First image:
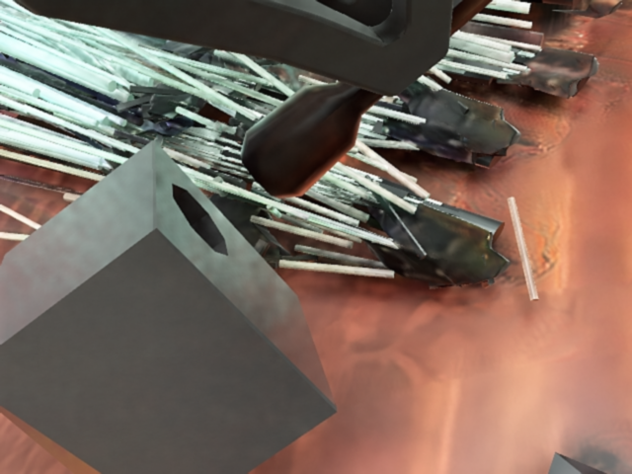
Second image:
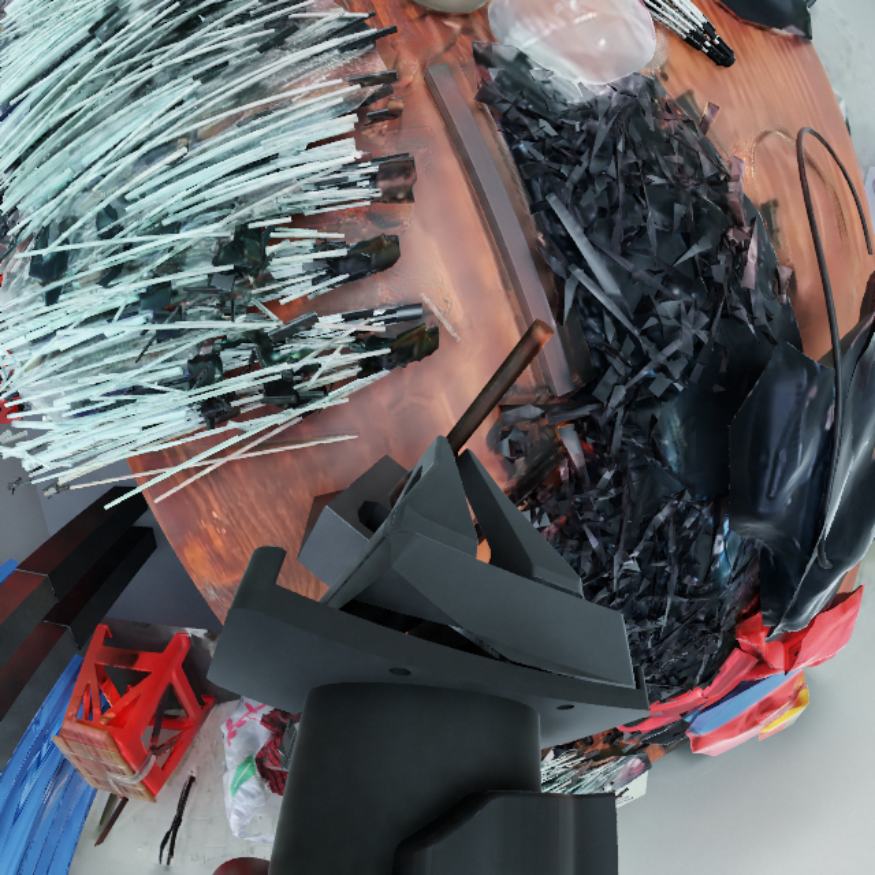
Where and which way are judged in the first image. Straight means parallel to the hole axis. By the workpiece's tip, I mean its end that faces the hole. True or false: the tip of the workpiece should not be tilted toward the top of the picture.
False
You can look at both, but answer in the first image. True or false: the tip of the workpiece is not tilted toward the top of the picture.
True
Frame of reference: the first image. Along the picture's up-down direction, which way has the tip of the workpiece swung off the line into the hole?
Downward
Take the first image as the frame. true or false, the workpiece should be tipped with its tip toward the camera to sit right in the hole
true
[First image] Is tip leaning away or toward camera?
away
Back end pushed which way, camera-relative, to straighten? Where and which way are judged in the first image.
Away from the camera.
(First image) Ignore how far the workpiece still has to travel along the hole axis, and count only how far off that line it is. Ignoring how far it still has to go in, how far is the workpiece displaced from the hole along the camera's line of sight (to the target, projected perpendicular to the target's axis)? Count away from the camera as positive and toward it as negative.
-8 mm
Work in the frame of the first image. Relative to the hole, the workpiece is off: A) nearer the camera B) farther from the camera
A
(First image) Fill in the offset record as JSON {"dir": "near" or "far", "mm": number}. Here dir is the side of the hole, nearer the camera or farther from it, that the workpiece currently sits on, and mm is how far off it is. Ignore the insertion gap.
{"dir": "near", "mm": 8}
